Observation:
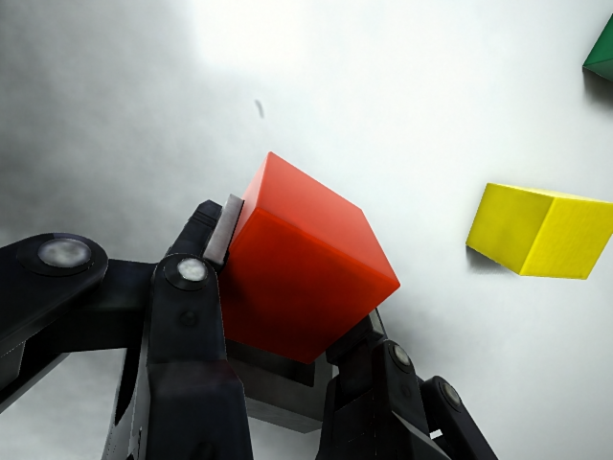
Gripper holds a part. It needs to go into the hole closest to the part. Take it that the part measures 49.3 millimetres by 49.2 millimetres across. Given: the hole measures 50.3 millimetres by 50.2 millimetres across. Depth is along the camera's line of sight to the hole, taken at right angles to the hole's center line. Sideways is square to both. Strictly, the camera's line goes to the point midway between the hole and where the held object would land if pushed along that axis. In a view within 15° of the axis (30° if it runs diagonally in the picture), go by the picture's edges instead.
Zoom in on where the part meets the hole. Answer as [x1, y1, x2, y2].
[60, 130, 390, 460]
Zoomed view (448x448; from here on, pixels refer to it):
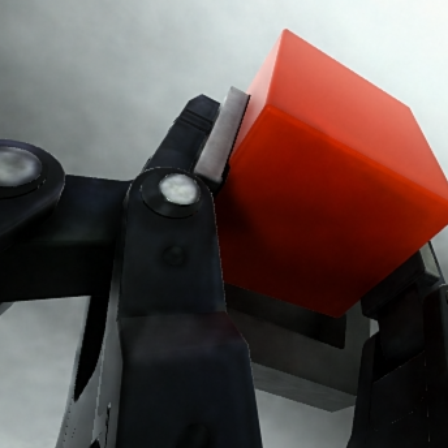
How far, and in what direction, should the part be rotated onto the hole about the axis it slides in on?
5 degrees clockwise
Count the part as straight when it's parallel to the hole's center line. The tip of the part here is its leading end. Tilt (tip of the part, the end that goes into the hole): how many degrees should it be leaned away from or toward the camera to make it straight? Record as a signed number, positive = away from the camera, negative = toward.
10°
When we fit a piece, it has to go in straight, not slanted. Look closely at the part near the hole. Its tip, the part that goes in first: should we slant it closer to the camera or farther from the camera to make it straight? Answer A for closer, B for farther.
B
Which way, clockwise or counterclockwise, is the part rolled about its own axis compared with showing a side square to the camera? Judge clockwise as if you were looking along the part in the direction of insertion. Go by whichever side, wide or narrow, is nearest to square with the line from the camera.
Counterclockwise
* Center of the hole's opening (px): (288, 245)
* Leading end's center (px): (269, 222)
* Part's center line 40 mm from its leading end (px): (341, 132)
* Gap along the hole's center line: 7 mm
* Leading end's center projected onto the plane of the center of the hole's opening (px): (259, 233)
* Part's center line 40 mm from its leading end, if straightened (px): (337, 145)
